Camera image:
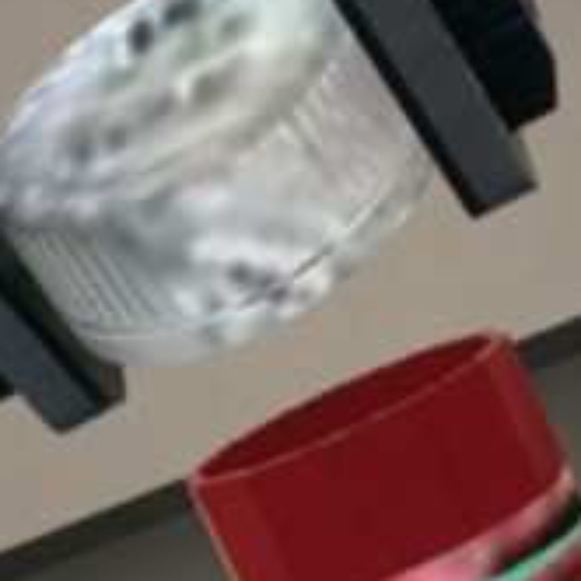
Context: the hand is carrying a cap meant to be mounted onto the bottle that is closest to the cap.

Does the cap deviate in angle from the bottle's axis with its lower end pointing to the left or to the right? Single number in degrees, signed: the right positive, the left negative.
8
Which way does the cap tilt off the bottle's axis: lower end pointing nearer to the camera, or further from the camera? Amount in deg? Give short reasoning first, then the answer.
If it were straight, the cap would be seen about 87° from end-on
It's seen about 62° from end-on
Its upper end leans 87 - 62 = 25° nearer to the camera, so its lower end points further from the camera
=> Further, 25°
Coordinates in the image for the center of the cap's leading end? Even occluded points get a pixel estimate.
(250, 216)
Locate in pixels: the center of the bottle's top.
(344, 406)
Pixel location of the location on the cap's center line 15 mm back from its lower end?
(169, 95)
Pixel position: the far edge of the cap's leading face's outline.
(199, 136)
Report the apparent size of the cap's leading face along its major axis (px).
422 px
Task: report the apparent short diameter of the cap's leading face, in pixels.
201 px
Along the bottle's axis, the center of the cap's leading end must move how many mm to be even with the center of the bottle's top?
20.2 mm
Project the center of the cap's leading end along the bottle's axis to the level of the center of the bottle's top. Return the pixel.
(340, 407)
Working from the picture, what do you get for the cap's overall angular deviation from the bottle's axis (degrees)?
26°
